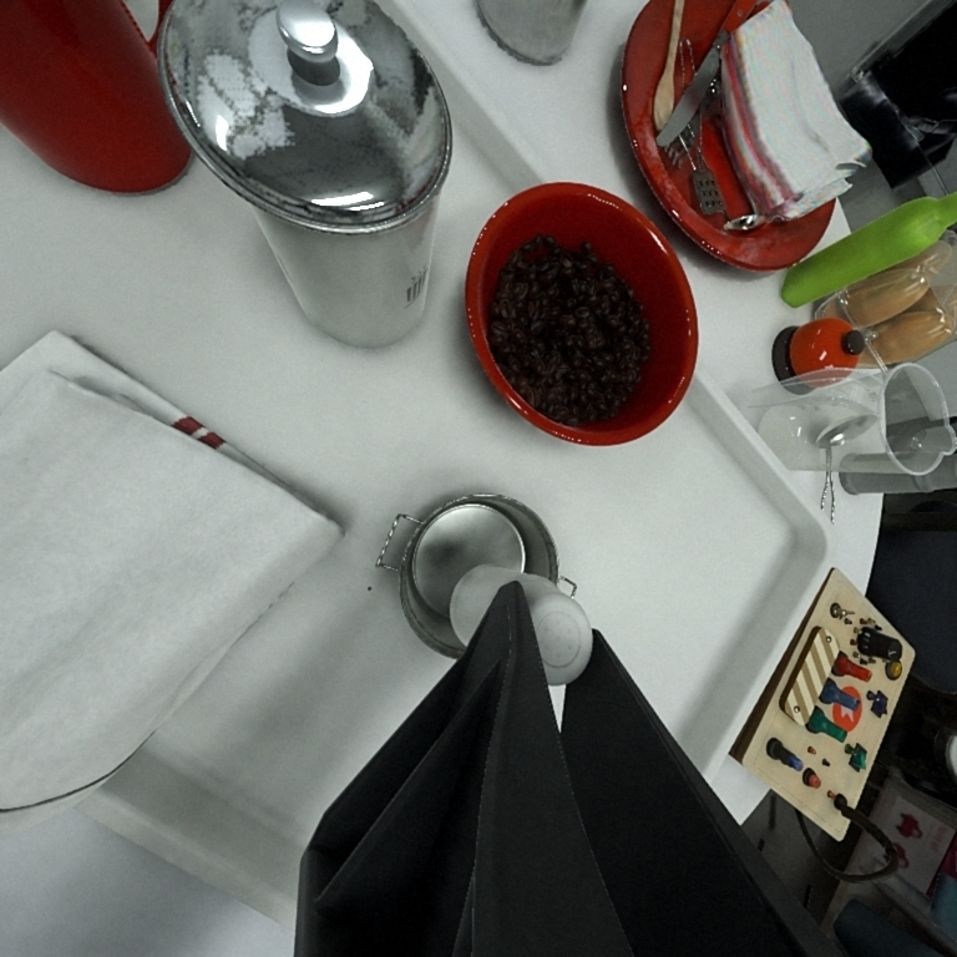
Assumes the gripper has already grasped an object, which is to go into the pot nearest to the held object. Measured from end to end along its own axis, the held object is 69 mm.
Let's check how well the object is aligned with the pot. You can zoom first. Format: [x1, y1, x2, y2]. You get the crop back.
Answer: [330, 450, 670, 790]
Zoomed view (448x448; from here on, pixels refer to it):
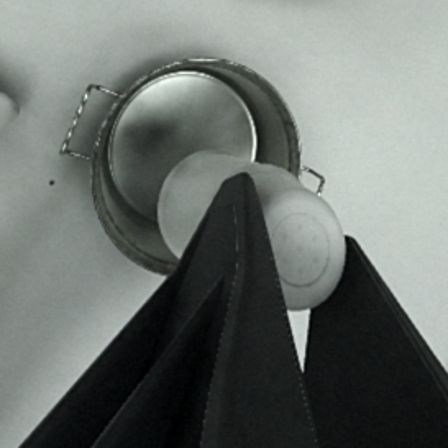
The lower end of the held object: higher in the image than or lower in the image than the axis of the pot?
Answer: lower
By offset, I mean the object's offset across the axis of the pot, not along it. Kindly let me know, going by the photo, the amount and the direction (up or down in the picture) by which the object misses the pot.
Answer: Down, 11.7 mm
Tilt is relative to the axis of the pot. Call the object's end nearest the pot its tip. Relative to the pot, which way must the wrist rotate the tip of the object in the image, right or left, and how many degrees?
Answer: Right, 2 degrees
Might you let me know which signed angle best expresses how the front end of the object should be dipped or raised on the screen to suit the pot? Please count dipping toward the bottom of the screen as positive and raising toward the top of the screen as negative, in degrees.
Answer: -12°
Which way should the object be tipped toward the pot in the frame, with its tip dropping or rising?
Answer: rising
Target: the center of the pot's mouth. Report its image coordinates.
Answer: (204, 167)
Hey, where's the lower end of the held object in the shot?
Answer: (211, 207)
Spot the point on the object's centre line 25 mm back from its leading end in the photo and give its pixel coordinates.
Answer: (234, 217)
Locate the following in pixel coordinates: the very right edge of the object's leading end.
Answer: (261, 201)
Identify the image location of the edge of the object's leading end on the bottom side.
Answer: (215, 267)
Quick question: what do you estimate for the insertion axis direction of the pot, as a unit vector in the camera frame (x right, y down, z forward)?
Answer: [-0.25, 0.03, 0.97]
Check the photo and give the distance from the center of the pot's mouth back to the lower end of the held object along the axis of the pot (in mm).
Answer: 16.1
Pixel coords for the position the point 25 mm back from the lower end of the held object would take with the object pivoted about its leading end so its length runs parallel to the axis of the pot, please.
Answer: (232, 234)
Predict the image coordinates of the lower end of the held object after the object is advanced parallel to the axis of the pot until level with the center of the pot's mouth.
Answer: (201, 193)
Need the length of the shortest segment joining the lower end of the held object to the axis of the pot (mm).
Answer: 11.7
